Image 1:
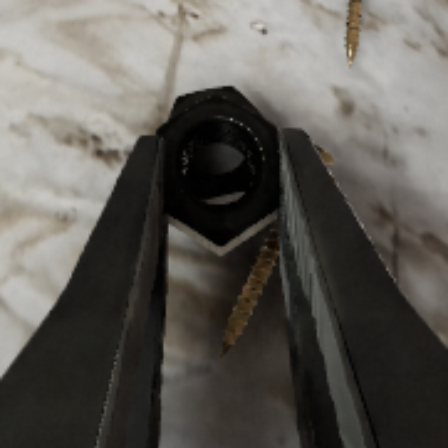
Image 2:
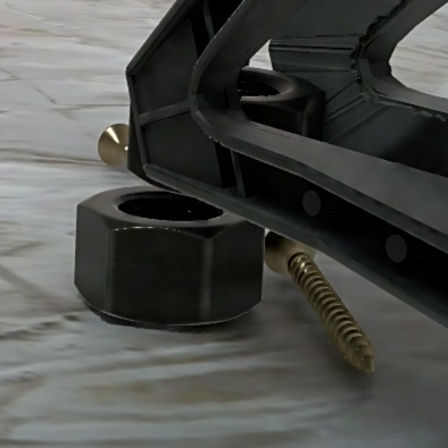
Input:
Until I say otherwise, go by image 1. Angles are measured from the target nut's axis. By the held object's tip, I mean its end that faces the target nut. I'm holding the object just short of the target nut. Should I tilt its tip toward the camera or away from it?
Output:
Toward the camera.
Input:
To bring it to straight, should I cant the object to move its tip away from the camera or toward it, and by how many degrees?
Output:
Tip toward the camera, 2°
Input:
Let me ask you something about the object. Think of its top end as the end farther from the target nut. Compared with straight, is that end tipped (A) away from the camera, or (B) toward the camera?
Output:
B
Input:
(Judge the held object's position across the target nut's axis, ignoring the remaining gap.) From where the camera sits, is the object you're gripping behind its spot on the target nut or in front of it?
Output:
In front
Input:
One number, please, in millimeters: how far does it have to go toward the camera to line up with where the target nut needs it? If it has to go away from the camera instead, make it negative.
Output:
-9 mm
